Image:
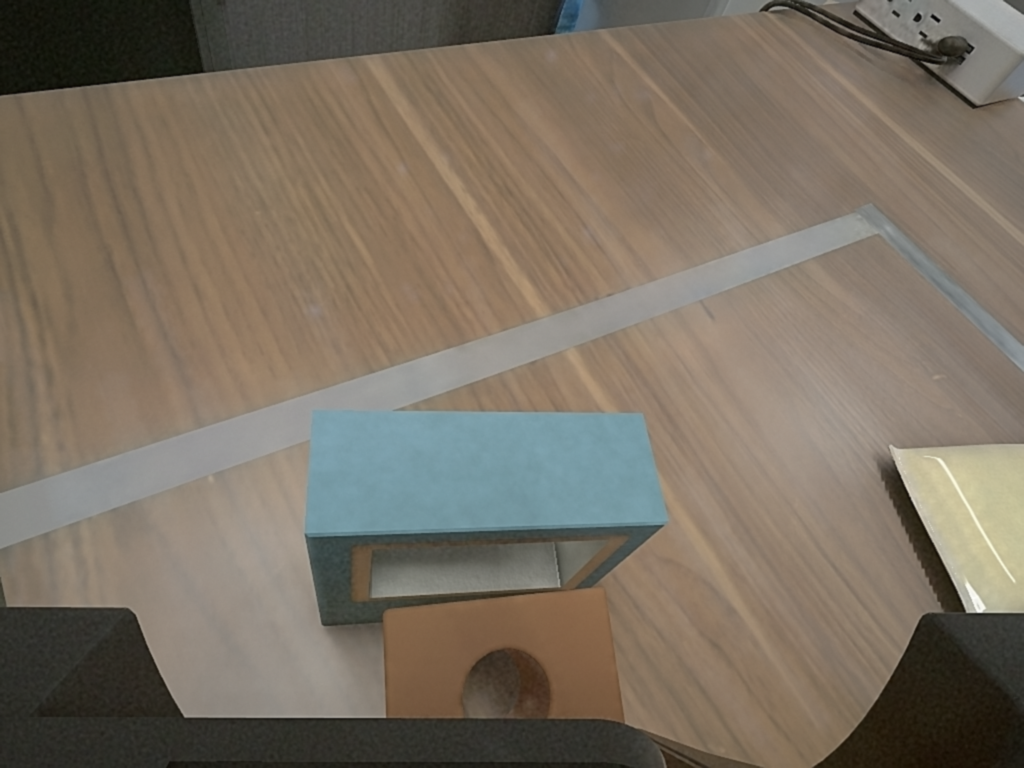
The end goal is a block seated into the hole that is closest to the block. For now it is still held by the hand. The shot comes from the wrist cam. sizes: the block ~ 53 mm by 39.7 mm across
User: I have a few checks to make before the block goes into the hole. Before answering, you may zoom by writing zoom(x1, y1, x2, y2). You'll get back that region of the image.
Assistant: zoom(290, 318, 740, 768)
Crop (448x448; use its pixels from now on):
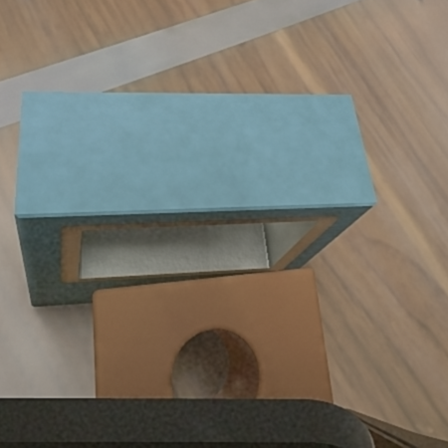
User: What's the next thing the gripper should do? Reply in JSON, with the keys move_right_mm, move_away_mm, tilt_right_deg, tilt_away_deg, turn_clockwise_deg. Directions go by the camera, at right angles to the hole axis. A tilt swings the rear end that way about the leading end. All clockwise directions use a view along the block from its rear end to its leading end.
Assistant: {"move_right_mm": -0.9, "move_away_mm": -0.6, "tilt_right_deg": 0, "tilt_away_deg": -11, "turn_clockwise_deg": 3}
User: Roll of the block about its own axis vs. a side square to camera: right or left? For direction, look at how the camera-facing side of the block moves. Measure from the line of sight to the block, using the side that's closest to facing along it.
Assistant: Right
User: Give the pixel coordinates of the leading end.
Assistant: [196, 281]
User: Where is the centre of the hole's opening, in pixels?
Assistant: [190, 251]
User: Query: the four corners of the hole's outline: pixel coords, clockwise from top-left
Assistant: [81, 230], [319, 220], [270, 267], [77, 278]
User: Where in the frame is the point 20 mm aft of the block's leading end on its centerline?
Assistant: [203, 364]
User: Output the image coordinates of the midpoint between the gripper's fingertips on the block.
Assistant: [213, 425]
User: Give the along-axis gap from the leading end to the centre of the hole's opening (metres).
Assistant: 0.0077 m
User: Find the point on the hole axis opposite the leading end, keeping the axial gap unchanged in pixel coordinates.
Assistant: [192, 281]
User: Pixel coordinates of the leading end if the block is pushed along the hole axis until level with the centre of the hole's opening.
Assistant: [193, 252]
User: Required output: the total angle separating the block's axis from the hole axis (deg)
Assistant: 11°
